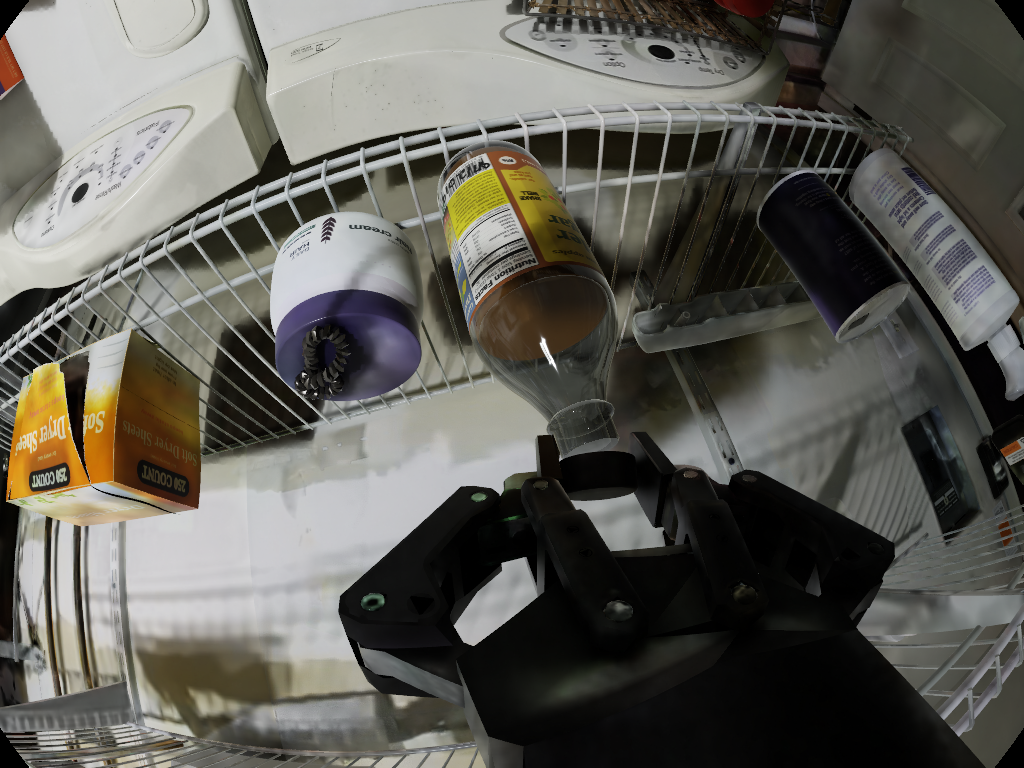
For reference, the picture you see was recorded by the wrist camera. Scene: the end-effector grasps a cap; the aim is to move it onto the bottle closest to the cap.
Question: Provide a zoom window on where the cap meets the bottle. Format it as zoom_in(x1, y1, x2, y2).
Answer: zoom_in(560, 390, 690, 520)
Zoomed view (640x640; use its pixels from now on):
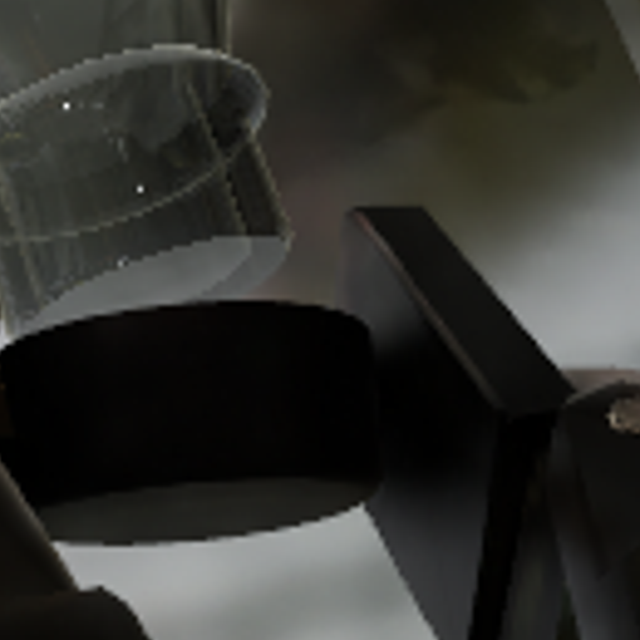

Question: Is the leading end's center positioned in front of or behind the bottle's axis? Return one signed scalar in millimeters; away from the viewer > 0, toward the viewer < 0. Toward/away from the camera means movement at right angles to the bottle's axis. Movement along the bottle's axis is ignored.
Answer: -5.8

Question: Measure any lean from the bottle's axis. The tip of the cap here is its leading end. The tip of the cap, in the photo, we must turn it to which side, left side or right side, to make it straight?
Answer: left
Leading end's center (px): (177, 353)
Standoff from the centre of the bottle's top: 6.5 mm
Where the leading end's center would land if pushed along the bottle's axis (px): (152, 278)
